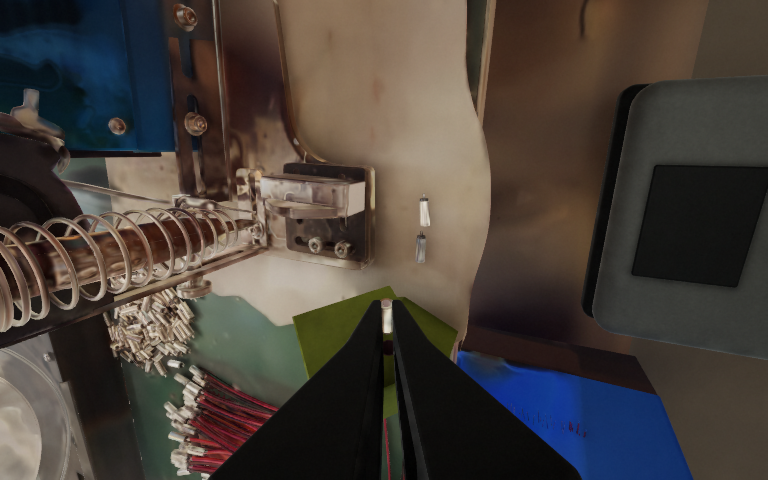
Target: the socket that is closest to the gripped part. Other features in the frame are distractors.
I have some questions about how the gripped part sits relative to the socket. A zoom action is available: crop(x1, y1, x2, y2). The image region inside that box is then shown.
crop(340, 280, 460, 400)
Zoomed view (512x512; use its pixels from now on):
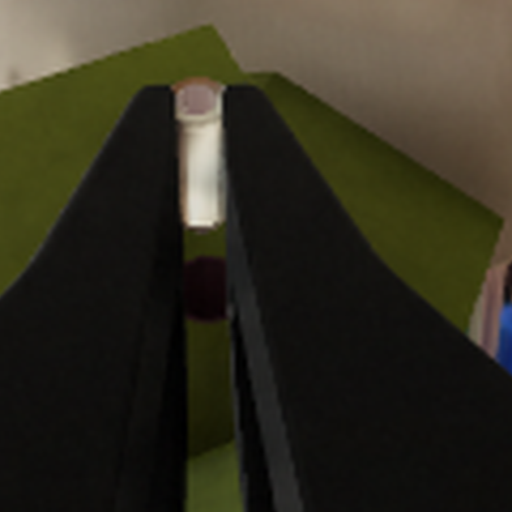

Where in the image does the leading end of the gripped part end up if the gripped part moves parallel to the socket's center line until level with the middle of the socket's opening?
[205, 306]

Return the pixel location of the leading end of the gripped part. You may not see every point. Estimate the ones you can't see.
[202, 229]

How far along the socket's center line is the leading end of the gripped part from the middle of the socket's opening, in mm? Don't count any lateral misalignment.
10.8 mm

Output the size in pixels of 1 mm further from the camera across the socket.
9.5

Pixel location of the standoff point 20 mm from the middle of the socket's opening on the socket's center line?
[201, 140]

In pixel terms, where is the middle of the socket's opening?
[207, 288]

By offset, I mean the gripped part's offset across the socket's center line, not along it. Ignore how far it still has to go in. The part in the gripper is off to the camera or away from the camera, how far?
To the camera, 1.8 mm.

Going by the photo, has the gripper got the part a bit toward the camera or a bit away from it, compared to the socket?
A bit toward the camera, 1.8 mm.

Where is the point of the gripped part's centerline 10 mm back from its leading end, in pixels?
[198, 154]

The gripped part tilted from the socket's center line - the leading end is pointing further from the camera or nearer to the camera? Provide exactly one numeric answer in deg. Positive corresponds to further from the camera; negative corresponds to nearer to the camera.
2

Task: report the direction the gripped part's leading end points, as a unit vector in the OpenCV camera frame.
[0.04, 0.78, 0.63]
